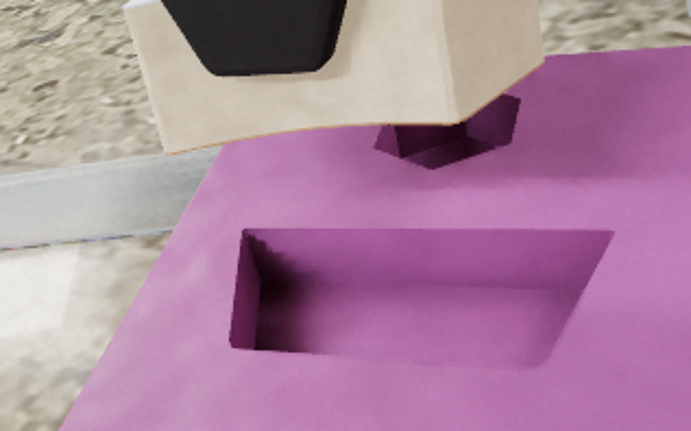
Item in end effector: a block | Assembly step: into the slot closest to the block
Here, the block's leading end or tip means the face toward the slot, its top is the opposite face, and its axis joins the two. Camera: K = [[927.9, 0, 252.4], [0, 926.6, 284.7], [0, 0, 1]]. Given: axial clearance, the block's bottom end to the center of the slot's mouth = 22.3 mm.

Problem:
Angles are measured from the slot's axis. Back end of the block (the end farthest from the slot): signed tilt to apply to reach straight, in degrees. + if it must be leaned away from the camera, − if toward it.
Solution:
-16°
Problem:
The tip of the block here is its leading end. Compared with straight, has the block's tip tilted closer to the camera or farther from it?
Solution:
Closer to the camera.
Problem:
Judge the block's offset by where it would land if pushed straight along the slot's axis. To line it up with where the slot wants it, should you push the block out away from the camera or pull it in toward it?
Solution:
Pull in
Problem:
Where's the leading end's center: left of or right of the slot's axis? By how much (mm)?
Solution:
3 mm left
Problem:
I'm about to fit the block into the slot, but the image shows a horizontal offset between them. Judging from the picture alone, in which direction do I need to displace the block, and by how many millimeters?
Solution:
Right, 3 mm.
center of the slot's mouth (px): (395, 289)
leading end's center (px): (329, 112)
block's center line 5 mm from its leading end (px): (321, 72)
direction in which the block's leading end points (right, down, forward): [0.23, 0.88, 0.40]
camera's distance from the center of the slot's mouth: 12.1 cm
